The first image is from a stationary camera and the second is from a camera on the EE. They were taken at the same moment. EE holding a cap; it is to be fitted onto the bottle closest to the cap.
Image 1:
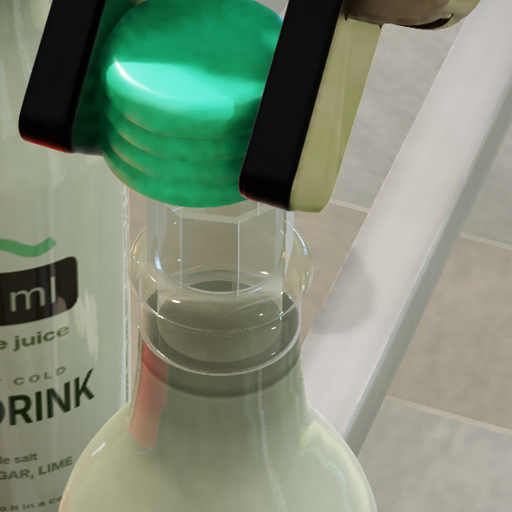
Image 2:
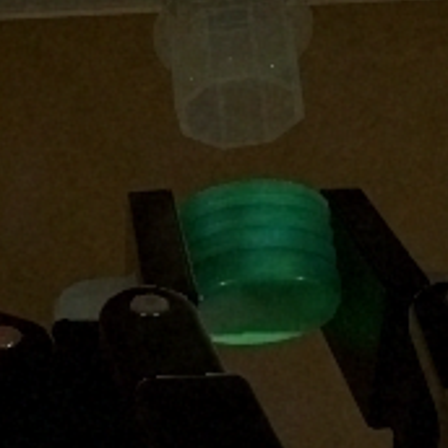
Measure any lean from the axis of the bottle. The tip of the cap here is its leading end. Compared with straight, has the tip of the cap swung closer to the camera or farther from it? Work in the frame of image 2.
closer
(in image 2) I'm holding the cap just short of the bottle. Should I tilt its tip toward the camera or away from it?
Away from the camera.
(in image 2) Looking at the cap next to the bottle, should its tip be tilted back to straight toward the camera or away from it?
Its tip should be tilted back away from the camera.
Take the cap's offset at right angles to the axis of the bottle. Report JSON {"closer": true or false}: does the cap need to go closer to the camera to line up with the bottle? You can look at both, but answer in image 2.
{"closer": true}
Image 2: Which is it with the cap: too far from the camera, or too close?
Too far from the camera, 10.6 mm.
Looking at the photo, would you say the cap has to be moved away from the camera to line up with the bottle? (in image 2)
No
